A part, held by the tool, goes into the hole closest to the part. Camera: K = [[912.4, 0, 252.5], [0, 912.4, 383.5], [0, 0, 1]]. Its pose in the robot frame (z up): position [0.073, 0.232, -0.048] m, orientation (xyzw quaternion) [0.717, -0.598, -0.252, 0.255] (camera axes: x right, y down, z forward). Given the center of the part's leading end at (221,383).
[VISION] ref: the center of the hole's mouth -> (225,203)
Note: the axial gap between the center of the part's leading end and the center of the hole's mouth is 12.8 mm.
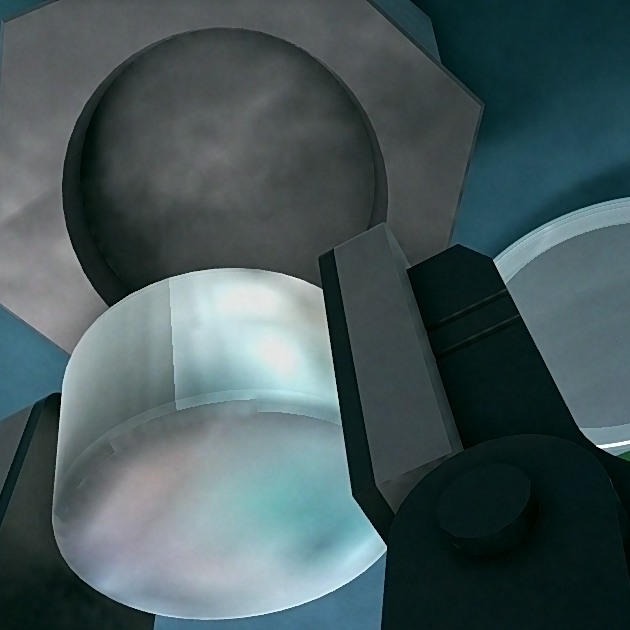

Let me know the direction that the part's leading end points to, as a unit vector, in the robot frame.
[0.04, 0.18, -0.98]
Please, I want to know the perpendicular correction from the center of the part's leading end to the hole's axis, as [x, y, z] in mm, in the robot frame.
[15.0, 2.4, -5.7]
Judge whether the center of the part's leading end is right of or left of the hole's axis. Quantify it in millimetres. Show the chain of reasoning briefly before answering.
Leading end at (221,383), hole at (225,203)
Gap along the axis ≈ 12.8 mm
Pushed straight in, it lands at (224,343)
Its miss has a component of 2.8 px left
Scale that way ≈ 8.88 px/mm
Offset = 2.8 / 8.88 = 0.3 mm
Answer: left, 0.3 mm
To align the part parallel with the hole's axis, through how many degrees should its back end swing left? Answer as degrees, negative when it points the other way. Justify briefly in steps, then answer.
Leading end at (221,383)
10 mm back along its center line: (230,458)
If it were straight, that would be at (218,422)
The difference has a component of 12.2 px right
At about 10.66 px/mm, that's 12.2 / 10.66 = 1.1 mm
Its back end leans asin(1.1 / 10) = 6° that way, so its leading end points left
Answer: 6
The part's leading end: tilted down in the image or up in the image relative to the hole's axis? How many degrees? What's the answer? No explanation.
up, 24 deg
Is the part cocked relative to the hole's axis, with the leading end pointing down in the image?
no
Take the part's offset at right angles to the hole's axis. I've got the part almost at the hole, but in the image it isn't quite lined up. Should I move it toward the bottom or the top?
top
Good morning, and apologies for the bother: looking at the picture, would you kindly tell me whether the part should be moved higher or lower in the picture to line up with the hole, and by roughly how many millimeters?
Higher, by 16.2 mm
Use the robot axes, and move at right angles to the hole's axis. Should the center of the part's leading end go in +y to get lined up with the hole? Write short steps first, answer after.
Move right ≈ 0.3 mm, along [0.16, -0.99, -0.06]
Move down in the image ≈ -16.2 mm, along [-0.92, -0.17, 0.35]
y: 0.3 × -0.99 + -16.2 × -0.17 = 2.5 mm
Answer: yes
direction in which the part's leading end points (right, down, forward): [-0.12, -0.71, 0.70]
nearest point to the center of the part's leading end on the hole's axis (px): (222,226)
